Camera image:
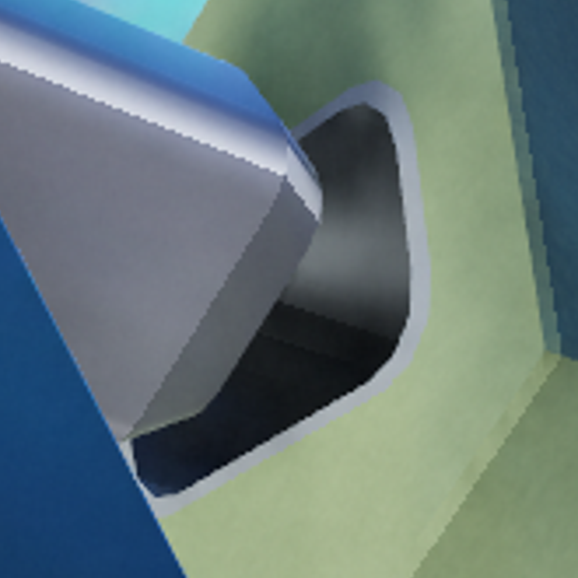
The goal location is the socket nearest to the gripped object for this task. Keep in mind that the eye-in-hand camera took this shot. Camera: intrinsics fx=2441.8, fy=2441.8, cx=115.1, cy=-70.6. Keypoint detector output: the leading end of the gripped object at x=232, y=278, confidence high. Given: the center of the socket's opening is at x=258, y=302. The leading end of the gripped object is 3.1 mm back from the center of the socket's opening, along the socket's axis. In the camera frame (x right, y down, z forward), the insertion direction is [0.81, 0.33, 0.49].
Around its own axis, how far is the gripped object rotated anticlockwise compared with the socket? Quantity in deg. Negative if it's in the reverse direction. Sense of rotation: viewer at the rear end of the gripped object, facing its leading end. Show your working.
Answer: Across its leading end, its midline runs from x=152, y=407 to x=315, y=145
Matched to the socket, that would run from x=137, y=342 to x=335, y=208
So it's rolled about 32° anticlockwise
Final answer: +32
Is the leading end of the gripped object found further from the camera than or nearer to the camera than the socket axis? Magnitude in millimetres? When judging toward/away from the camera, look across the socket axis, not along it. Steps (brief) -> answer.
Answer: Leading end at x=232, y=278, socket at x=258, y=302
Gap along the axis ≈ 3.1 mm
Pushed straight in, it lands at x=281, y=294
Its miss has a component of 20.0 px nearer to the camera
Scale that way ≈ 11.92 px/mm
Offset = 20.0 / 11.92 = 1.7 mm
Final answer: nearer, 1.7 mm
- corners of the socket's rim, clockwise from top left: x=123, y=262, x=388, y=76, x=421, y=351, x=133, y=520
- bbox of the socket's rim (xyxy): [123, 76, 421, 520]
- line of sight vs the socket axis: 55 degrees
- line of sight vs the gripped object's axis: 58 degrees
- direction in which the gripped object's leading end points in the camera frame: [0.82, 0.36, 0.45]
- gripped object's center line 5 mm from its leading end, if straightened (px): x=148, y=250
